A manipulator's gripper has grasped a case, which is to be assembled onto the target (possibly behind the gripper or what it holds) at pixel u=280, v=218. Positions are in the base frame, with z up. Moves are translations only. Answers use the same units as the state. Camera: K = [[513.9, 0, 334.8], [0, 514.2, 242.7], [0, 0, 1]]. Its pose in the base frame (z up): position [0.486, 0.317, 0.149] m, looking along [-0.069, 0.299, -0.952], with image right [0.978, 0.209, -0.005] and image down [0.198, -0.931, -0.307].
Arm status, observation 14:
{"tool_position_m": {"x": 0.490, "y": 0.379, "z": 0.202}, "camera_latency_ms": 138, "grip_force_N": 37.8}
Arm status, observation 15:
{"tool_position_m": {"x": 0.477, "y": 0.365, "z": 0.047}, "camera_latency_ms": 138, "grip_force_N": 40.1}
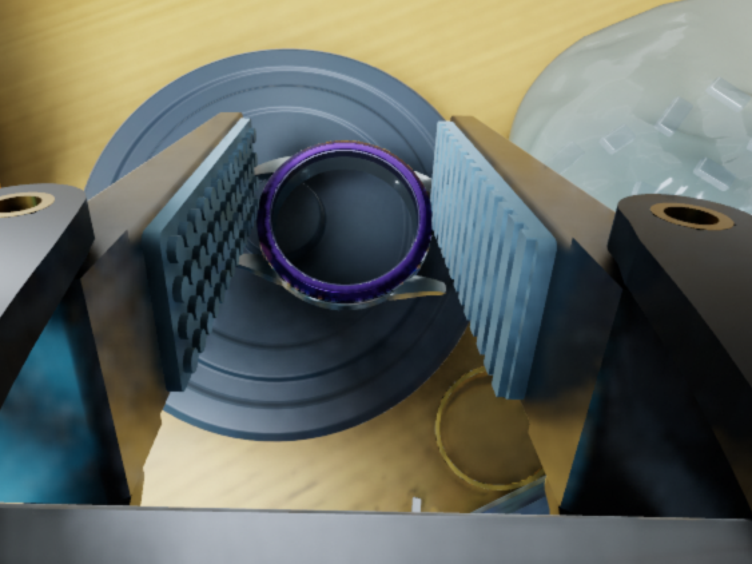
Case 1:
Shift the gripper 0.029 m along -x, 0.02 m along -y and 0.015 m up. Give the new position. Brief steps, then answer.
Now at {"x": 0.477, "y": 0.365, "z": 0.047}
Move by {"x": -0.029, "y": -0.020, "z": 0.015}
x: 0.477 - 0.029 = 0.448
y: 0.365 - 0.020 = 0.345
z: 0.047 + 0.015 = 0.062
So: {"x": 0.448, "y": 0.345, "z": 0.062}
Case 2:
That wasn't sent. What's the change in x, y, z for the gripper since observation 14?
{"x": -0.013, "y": -0.014, "z": -0.155}
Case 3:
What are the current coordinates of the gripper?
{"x": 0.477, "y": 0.365, "z": 0.047}
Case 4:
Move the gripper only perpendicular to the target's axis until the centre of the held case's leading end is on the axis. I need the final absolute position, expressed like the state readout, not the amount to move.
{"x": 0.458, "y": 0.371, "z": 0.047}
